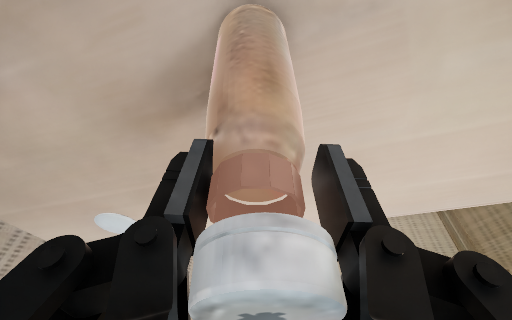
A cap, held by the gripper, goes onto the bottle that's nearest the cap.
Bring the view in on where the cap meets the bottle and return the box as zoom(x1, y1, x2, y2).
zoom(200, 50, 470, 320)
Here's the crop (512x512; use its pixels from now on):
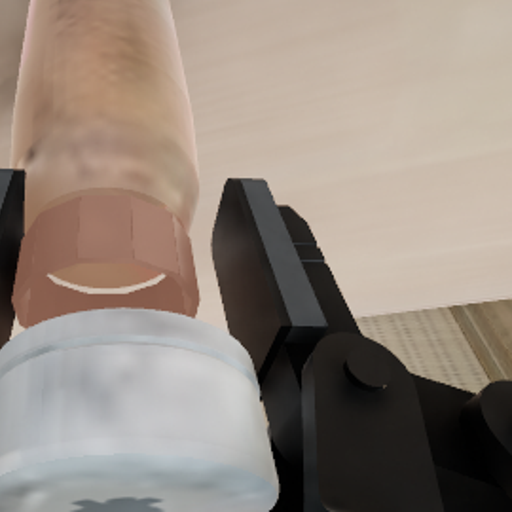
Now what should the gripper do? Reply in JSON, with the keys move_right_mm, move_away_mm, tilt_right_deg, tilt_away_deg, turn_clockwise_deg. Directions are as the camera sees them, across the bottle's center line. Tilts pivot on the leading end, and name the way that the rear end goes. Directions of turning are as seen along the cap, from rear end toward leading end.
{"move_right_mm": -2.8, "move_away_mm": 3.9, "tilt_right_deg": -1, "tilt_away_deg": 4, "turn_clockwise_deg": 0}
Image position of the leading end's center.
(121, 382)
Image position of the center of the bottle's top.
(106, 313)
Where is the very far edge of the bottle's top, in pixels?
(106, 355)
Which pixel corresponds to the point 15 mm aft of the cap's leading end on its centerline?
(124, 490)
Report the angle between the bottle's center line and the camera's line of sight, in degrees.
60°
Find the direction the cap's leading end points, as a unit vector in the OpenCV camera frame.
[0.00, -0.67, 0.74]
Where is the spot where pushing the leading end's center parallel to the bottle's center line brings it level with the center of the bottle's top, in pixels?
(121, 302)
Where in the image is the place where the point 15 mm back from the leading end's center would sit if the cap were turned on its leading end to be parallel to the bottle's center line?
(122, 492)
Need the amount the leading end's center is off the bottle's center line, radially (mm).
4.8 mm
